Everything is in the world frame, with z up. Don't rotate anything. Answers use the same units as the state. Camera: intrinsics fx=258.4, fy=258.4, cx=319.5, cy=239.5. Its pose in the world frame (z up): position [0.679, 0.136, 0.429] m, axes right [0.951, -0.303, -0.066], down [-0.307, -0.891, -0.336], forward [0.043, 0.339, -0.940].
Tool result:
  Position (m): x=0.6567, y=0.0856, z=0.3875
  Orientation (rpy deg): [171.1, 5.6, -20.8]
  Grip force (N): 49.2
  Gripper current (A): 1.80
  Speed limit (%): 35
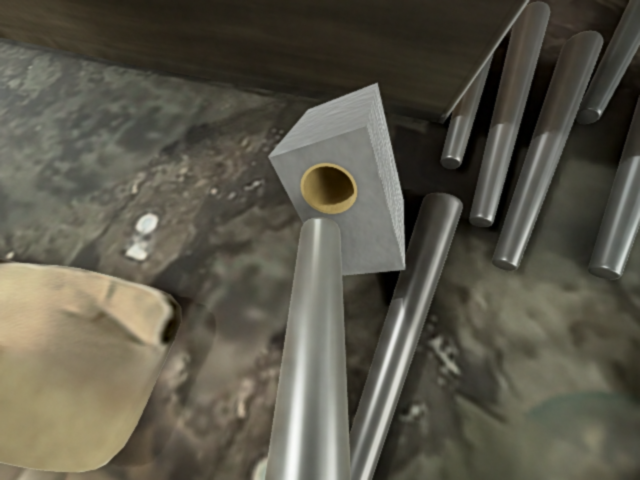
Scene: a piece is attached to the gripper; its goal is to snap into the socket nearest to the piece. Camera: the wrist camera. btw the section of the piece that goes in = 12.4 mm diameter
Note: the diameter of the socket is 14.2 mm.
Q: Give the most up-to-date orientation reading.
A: [171.1, 5.6, -20.8]
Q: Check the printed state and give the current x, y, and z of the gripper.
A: x=0.6567, y=0.0856, z=0.3875
